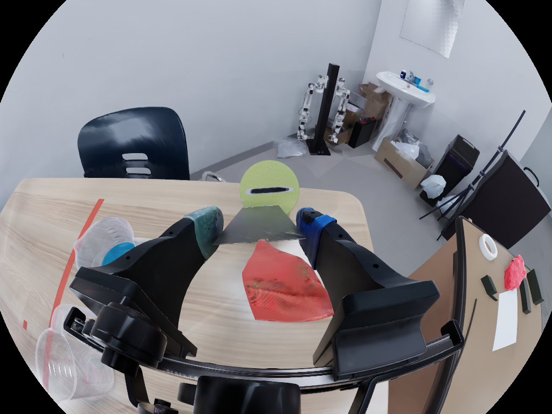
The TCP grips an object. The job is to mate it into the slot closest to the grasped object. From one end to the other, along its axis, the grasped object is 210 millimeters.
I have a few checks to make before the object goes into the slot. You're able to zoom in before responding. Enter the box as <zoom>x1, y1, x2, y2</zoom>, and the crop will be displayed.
<zoom>200, 160, 300, 260</zoom>
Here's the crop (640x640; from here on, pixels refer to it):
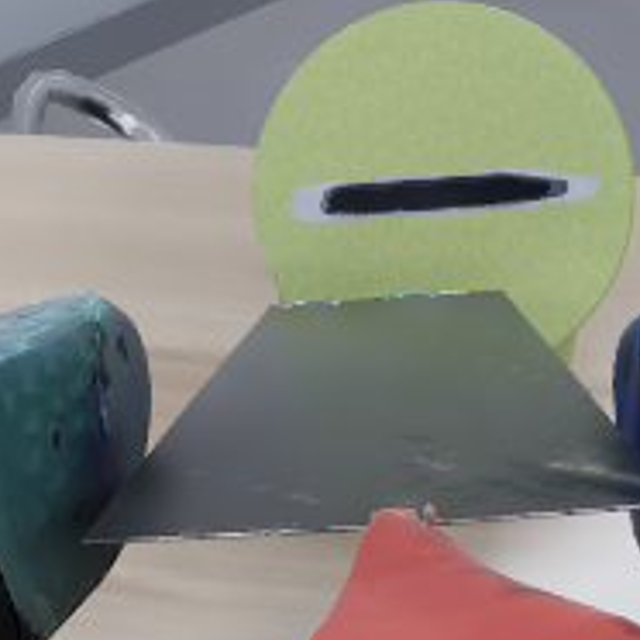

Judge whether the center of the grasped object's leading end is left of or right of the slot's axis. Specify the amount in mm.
Left, 11.8 mm

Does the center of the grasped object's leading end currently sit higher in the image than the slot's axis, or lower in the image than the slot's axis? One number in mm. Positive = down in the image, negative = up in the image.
19.5

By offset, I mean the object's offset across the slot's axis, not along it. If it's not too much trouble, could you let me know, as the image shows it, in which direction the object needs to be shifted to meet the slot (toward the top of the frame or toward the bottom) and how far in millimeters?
Toward the top of the frame, 19.5 mm

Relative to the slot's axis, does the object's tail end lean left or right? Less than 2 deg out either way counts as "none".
none

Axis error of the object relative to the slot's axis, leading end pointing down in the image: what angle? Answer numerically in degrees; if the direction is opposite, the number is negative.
-1
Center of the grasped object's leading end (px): (385, 298)
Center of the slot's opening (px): (444, 193)
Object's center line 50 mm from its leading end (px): (391, 333)

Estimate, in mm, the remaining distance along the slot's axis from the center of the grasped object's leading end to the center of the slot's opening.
Hard to tell from nearly end-on: roughly 6 to 33 mm. A look from the side would settle it.
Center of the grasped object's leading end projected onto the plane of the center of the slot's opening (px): (385, 291)
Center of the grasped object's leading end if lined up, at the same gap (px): (448, 193)
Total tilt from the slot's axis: 2 deg
